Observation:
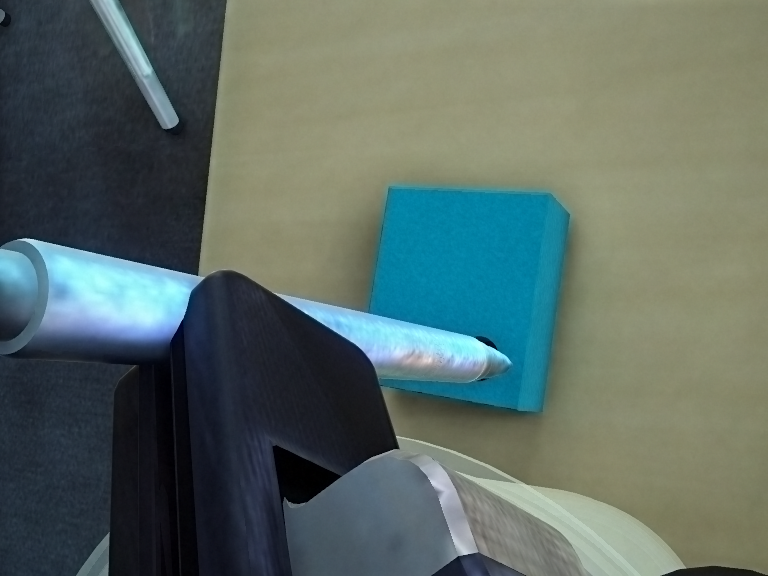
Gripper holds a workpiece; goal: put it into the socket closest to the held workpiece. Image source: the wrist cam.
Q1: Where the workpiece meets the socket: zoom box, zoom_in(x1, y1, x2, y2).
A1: zoom_in(430, 230, 620, 420)
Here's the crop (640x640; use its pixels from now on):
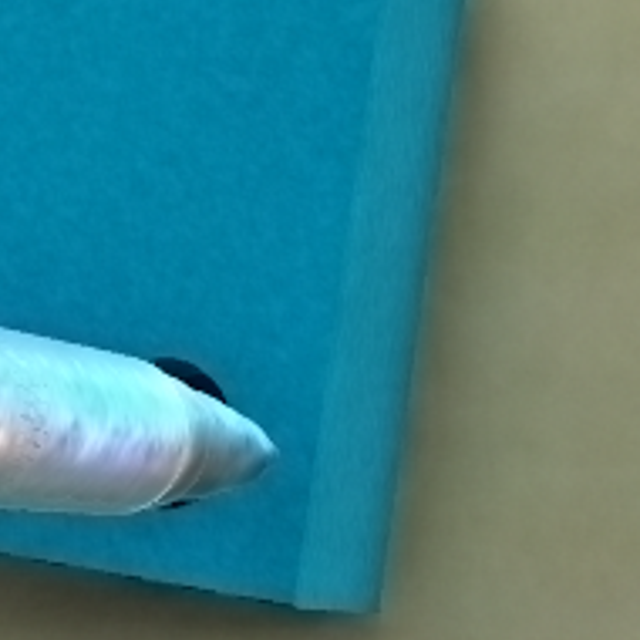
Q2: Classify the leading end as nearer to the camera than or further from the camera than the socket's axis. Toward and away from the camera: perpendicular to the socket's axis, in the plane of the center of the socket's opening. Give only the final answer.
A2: nearer
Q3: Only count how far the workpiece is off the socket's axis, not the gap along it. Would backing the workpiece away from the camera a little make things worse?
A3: No
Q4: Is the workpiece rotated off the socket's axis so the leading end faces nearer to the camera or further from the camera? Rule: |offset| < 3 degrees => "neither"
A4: neither
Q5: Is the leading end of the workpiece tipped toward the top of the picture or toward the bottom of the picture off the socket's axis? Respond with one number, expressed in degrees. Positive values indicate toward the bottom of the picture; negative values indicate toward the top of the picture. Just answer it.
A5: -0.9
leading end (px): (272, 457)
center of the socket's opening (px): (160, 433)
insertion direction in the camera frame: [0.44, 0.16, 0.88]
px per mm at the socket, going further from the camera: 13.7
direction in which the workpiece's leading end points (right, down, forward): [0.43, 0.14, 0.89]
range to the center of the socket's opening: 17.9 cm
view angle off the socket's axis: 19.7 degrees
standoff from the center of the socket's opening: 1.3 mm
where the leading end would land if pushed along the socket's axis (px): (278, 458)
